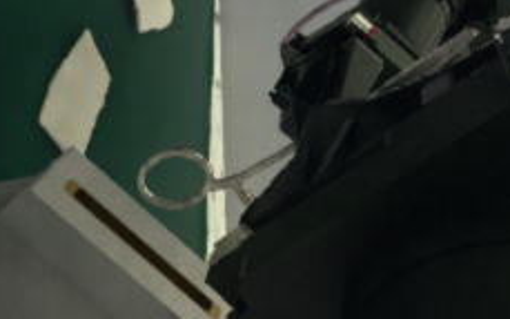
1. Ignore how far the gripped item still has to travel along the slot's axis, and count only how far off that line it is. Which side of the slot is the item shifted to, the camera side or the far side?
The far side, 7 mm.

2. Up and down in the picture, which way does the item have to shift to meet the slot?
Up

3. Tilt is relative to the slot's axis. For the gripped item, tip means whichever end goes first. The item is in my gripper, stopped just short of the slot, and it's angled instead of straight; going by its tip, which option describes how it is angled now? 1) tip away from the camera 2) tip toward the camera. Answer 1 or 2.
2

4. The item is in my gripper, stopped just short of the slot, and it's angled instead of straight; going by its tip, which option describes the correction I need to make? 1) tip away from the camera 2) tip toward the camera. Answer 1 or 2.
1

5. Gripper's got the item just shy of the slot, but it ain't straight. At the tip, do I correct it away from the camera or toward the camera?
Away

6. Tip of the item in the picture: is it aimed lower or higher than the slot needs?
lower
